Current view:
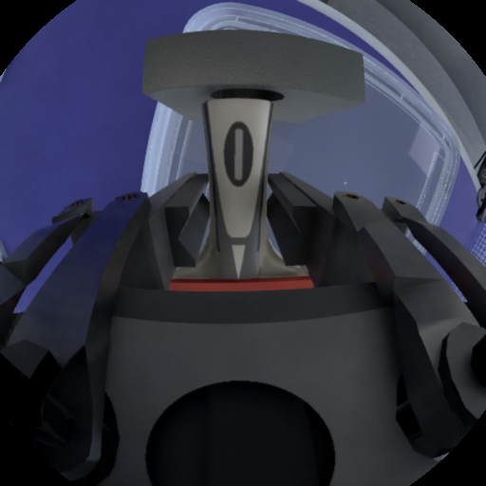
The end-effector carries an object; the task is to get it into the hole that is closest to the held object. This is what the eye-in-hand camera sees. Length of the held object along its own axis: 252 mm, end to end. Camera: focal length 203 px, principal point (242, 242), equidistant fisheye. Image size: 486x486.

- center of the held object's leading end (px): (238, 102)
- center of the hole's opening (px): (247, 95)
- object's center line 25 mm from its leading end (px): (238, 151)
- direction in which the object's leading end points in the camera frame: [0.01, -0.87, -0.50]
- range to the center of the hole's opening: 10.7 cm
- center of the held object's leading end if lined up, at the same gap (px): (247, 103)
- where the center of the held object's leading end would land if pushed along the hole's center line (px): (238, 94)
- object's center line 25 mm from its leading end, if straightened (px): (237, 151)
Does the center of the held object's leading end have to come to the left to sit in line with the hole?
no
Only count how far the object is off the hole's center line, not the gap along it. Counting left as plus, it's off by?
4.2 mm
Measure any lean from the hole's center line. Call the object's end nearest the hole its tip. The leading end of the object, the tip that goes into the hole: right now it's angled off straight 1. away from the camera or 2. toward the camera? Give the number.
2
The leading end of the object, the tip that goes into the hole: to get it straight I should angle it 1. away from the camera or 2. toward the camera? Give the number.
1
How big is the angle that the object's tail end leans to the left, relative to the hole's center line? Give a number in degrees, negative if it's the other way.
-0.2
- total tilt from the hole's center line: 3.4 deg
